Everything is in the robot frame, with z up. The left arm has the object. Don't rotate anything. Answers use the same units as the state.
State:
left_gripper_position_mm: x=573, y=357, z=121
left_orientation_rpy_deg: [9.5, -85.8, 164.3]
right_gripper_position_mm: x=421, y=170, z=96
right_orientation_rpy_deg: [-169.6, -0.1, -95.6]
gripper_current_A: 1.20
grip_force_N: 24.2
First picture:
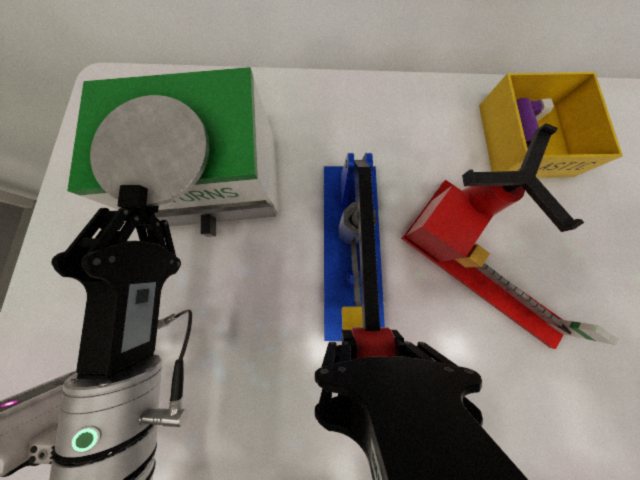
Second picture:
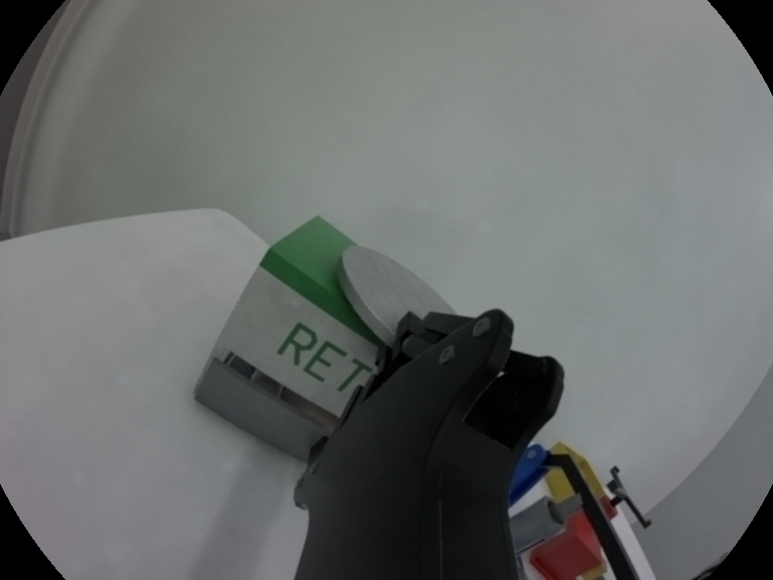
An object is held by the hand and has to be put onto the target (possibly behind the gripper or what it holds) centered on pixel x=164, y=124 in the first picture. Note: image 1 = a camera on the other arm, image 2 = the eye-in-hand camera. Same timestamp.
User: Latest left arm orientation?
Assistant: [9.5, -85.8, 164.3]
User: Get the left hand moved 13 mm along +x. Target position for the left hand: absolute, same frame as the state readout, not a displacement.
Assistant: x=586, y=357, z=121
